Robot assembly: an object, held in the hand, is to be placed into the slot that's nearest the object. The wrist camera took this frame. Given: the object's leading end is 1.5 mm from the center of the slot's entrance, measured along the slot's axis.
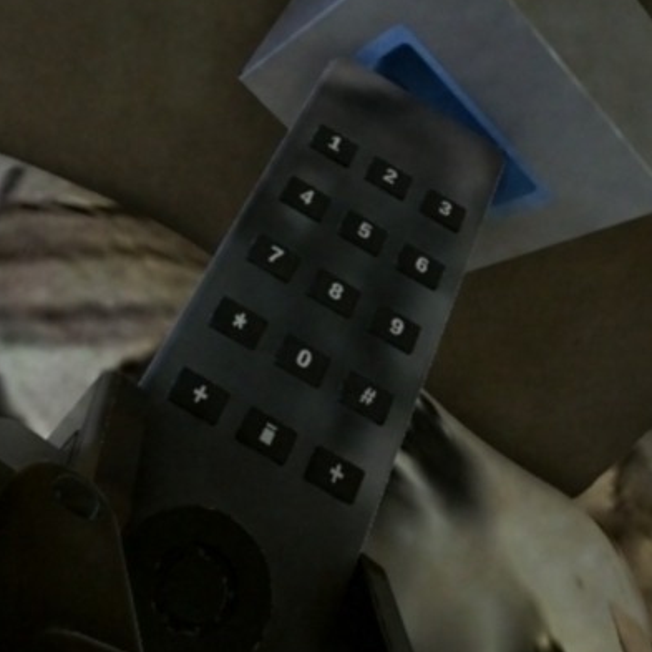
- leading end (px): (402,129)
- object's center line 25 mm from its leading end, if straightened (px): (363,206)
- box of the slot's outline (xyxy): [355, 43, 535, 205]
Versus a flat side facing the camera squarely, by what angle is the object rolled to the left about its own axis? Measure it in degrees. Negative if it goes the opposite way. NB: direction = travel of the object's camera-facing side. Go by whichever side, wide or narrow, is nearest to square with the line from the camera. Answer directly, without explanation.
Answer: -10
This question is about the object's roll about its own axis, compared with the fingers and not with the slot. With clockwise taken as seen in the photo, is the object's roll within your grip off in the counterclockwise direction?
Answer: Yes
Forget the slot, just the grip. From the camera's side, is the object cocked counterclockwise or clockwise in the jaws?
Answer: counterclockwise
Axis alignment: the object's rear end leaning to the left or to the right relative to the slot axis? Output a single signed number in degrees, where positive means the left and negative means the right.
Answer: -1
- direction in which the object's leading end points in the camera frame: [0.42, -0.75, 0.51]
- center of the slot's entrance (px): (436,137)
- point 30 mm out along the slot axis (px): (392,232)
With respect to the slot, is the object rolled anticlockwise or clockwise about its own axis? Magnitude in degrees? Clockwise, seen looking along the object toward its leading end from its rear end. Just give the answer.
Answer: 19 degrees anticlockwise
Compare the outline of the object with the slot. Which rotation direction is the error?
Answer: Counterclockwise
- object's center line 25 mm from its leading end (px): (365,207)
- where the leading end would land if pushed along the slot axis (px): (404,125)
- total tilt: 1 degree
